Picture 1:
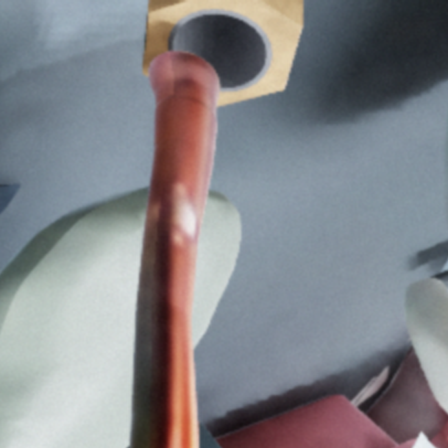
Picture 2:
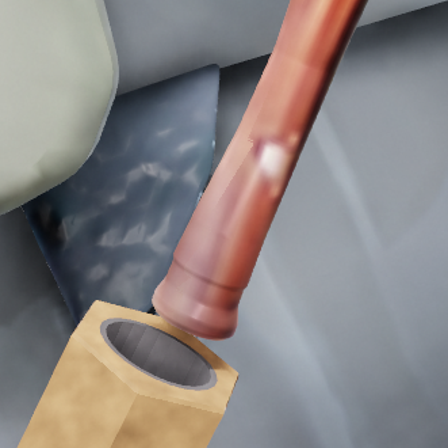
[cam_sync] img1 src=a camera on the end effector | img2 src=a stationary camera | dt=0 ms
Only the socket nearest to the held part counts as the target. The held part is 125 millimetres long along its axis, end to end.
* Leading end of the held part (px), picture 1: (183, 71)
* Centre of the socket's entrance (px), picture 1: (219, 52)
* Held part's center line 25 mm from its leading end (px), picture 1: (177, 225)
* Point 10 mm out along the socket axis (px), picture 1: (215, 107)
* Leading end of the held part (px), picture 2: (189, 324)
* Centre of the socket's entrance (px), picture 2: (158, 353)
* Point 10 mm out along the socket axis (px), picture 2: (191, 288)
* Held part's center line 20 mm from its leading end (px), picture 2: (245, 189)
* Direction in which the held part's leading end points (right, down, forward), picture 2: [-0.35, 0.88, 0.32]
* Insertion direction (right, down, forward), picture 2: [-0.41, 0.85, 0.33]
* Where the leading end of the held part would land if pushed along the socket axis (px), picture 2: (177, 347)
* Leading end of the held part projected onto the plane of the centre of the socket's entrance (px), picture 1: (185, 51)

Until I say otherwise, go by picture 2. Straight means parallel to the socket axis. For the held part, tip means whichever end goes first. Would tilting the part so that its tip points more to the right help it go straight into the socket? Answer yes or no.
no

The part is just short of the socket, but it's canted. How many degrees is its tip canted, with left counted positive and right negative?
-4°

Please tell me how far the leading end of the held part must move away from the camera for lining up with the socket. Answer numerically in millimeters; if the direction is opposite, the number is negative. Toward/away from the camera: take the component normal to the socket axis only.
-4.4

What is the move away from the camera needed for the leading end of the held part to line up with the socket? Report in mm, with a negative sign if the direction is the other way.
-4.4

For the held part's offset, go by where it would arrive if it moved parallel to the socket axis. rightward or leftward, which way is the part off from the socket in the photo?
rightward

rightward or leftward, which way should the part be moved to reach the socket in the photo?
leftward

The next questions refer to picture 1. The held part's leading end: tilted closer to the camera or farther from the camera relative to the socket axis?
Closer

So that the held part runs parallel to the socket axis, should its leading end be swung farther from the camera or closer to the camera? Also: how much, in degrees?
4° farther
